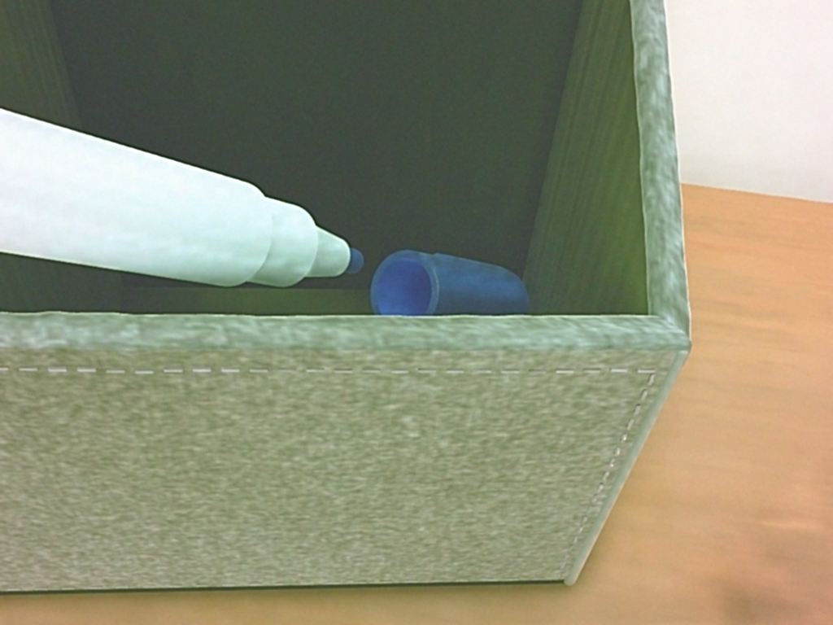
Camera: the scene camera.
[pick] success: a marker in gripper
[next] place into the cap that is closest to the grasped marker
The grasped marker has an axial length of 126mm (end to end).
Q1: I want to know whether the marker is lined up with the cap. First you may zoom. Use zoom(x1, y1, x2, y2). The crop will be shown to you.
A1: zoom(180, 110, 540, 470)
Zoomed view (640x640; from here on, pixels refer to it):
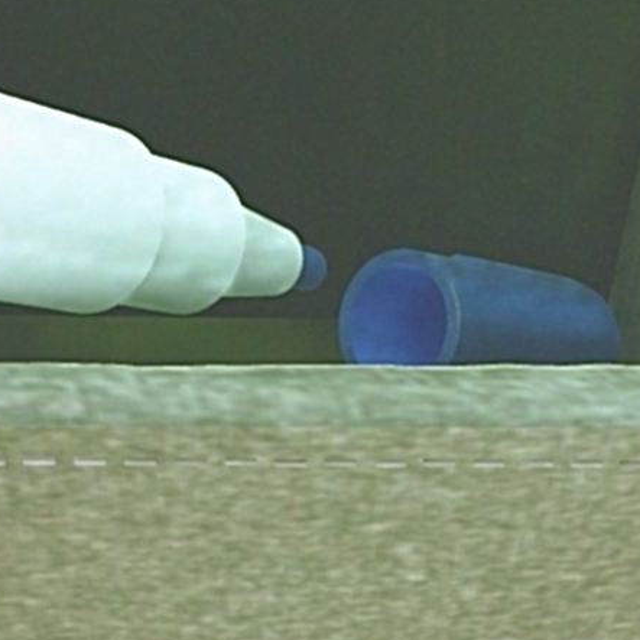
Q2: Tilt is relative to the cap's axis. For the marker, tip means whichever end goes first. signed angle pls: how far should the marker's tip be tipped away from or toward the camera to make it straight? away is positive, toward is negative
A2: -2°
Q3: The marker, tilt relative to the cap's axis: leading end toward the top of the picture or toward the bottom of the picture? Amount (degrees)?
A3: down, 2°
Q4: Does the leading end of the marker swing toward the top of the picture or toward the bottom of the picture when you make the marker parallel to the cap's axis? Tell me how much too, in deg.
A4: up, 2°
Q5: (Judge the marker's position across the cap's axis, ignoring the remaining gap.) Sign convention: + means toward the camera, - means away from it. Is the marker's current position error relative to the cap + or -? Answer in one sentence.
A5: The error is +.
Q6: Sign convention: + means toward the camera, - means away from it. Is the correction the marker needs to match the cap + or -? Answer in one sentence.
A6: The correction is -.
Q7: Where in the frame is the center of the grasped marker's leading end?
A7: (314, 270)
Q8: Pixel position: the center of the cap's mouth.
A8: (397, 323)
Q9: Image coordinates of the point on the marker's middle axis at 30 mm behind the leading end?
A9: (86, 218)
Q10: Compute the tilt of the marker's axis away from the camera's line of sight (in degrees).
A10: 37°
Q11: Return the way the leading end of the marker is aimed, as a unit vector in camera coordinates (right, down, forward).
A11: [0.53, 0.09, 0.84]
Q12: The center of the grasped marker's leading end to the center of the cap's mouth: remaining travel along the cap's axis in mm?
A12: 18.7 mm
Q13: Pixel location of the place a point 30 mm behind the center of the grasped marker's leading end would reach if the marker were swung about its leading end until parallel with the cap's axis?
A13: (71, 233)
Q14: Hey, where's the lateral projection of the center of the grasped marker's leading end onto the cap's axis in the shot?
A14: (278, 309)
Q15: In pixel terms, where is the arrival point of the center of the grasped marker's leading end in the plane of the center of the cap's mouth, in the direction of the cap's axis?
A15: (431, 288)
